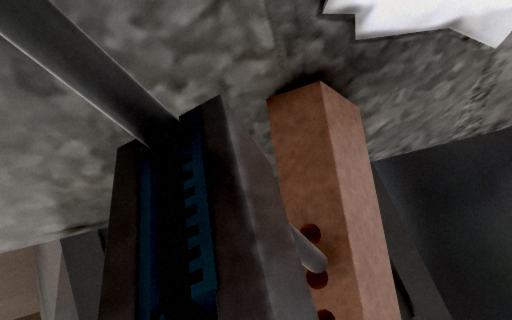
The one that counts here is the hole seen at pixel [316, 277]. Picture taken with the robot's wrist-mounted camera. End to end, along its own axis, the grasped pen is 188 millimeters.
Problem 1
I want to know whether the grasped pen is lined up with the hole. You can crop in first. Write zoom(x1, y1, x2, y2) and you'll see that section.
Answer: zoom(260, 200, 360, 300)
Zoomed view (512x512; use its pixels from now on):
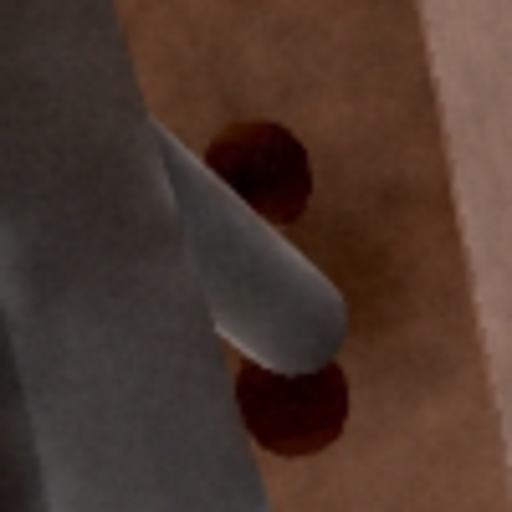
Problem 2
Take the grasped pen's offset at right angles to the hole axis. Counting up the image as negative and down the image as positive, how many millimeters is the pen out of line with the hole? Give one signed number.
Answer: -4.4 mm
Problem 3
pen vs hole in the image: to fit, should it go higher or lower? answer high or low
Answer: low
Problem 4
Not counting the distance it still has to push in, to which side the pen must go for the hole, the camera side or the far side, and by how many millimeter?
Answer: To the far side, 4.1 mm.
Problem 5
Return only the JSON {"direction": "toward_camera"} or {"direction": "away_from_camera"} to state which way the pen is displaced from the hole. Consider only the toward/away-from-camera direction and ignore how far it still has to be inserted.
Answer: {"direction": "toward_camera"}
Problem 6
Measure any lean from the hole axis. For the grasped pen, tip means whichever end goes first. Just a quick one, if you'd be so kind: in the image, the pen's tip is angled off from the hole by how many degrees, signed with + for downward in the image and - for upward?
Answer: +15°
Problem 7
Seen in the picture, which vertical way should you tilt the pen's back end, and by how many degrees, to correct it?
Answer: Down, 15°
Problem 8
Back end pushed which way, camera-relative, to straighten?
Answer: Away from the camera.
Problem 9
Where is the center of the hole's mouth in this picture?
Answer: [291, 396]
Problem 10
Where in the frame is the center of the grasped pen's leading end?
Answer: [303, 329]
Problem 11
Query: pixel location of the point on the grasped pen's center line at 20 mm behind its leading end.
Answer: [216, 256]
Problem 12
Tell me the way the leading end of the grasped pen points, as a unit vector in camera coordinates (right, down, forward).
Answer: [0.39, 0.42, 0.82]
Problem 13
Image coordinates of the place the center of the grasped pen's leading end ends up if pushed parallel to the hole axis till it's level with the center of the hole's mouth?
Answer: [330, 325]
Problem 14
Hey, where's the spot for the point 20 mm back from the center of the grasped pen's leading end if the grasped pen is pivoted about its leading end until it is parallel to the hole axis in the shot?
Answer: [183, 348]
